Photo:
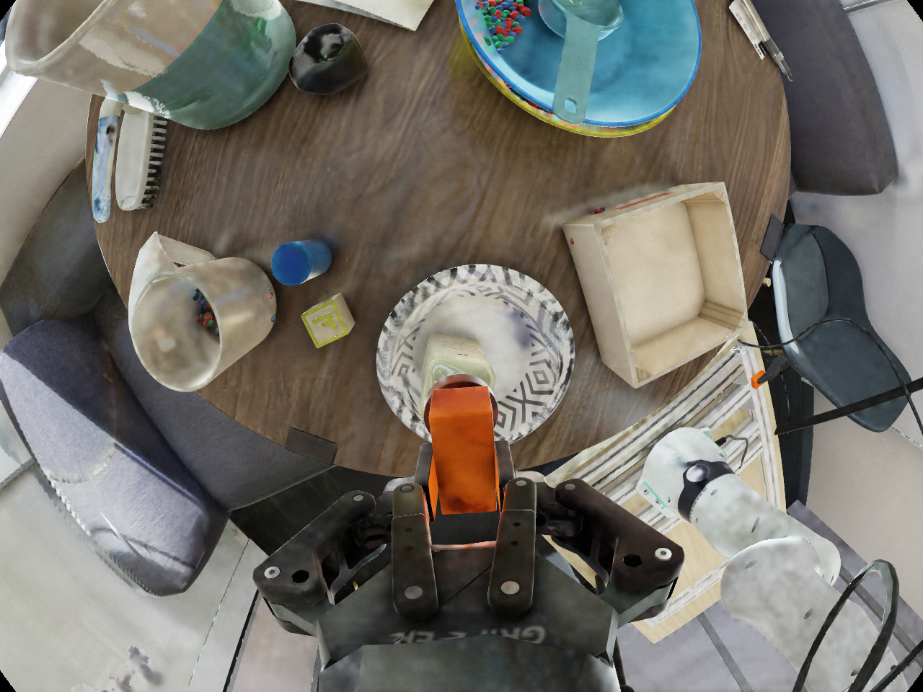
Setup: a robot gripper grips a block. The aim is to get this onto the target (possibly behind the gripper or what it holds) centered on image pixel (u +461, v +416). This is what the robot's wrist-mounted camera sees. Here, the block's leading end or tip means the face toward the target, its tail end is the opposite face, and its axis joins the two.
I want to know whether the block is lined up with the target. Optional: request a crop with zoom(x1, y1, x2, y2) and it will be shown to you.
zoom(370, 340, 530, 500)
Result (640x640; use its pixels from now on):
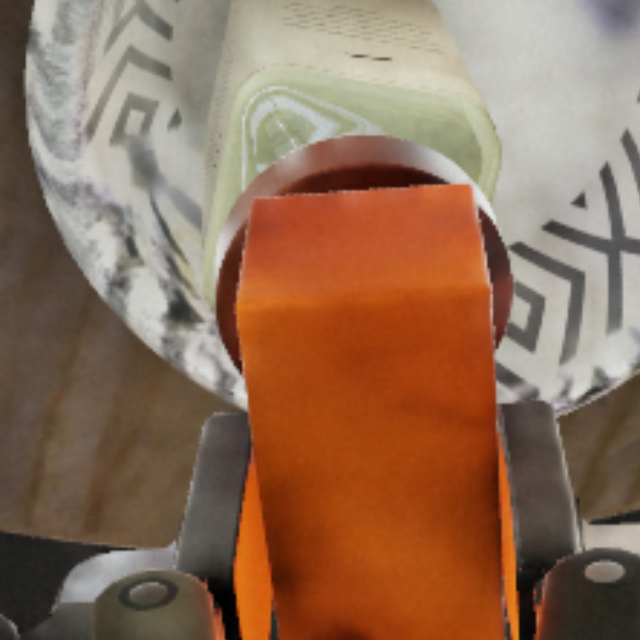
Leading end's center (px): (377,386)
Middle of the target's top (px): (366,303)
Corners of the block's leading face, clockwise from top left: (249,195), (473,179), (490,551), (293,564)
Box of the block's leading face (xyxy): [249, 179, 490, 564]
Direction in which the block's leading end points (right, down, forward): [-0.01, -0.31, 0.95]
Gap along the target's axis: 0.018 m
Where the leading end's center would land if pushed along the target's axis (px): (364,323)
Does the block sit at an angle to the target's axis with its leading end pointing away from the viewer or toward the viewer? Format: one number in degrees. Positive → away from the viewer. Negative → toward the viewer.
-0.1
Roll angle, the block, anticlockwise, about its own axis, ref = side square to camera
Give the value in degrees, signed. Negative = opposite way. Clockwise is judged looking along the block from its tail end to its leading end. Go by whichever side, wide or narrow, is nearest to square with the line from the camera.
2.6
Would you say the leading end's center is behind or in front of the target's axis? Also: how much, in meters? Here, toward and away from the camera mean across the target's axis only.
Behind, 0.003 m
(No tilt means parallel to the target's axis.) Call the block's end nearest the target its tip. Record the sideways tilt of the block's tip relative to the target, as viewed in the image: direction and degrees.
Right, 5.2°
